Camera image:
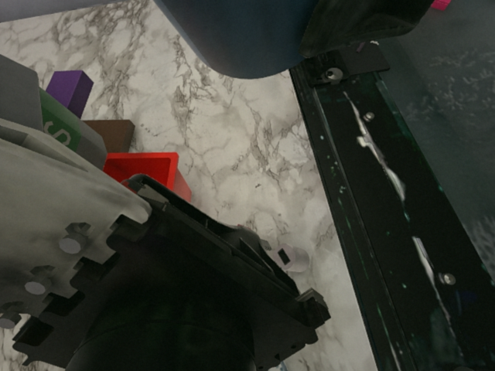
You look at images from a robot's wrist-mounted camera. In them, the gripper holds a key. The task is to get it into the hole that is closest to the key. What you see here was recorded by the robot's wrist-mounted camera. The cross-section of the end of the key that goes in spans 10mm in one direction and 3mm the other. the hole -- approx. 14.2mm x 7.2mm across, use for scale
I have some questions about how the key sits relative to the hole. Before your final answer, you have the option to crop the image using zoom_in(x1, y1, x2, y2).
zoom_in(220, 190, 320, 290)
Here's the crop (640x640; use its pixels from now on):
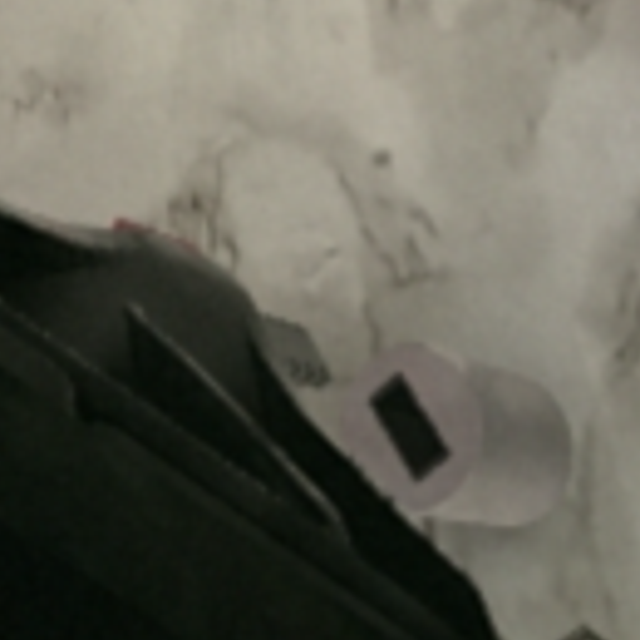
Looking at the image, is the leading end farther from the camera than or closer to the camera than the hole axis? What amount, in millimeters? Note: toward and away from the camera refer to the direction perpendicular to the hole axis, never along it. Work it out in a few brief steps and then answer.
Leading end at [321, 360], hole at [407, 426]
Gap along the axis ≈ 33.1 mm
Pushed straight in, it lands at [424, 387]
Its miss has a component of 10.0 px closer to the camera
Scale that way ≈ 5.3 px/mm
Offset = 10.0 / 5.3 = 1.9 mm
Answer: 1.9 mm closer
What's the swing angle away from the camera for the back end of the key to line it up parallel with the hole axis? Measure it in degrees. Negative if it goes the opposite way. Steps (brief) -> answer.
Leading end at [321, 360]
10 mm back along its center line: [286, 350]
If it were straight, that would be at [285, 351]
The difference has a component of 0.9 px closer to the camera
At about 5.66 px/mm, that's 0.9 / 5.66 = 0.2 mm
Its back end leans asin(0.2 / 10) = 1° that way, so its leading end points farther from the camera
Answer: 1
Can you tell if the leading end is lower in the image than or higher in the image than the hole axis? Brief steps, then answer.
Leading end at [321, 360], hole at [407, 426]
Gap along the axis ≈ 33.1 mm
Pushed straight in, it lands at [424, 387]
Its miss has a component of 42.3 px up in the image
Scale that way ≈ 6.14 px/mm
Offset = 42.3 / 6.14 = 6.9 mm
Answer: Higher
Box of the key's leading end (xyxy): [303, 331, 341, 389]
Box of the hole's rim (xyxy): [371, 378, 445, 476]
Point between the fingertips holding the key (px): [117, 254]
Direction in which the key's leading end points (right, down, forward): [0.59, 0.35, 0.73]
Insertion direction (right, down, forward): [0.61, 0.34, 0.72]
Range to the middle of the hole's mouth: 24.7 cm
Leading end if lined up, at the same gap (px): [302, 404]
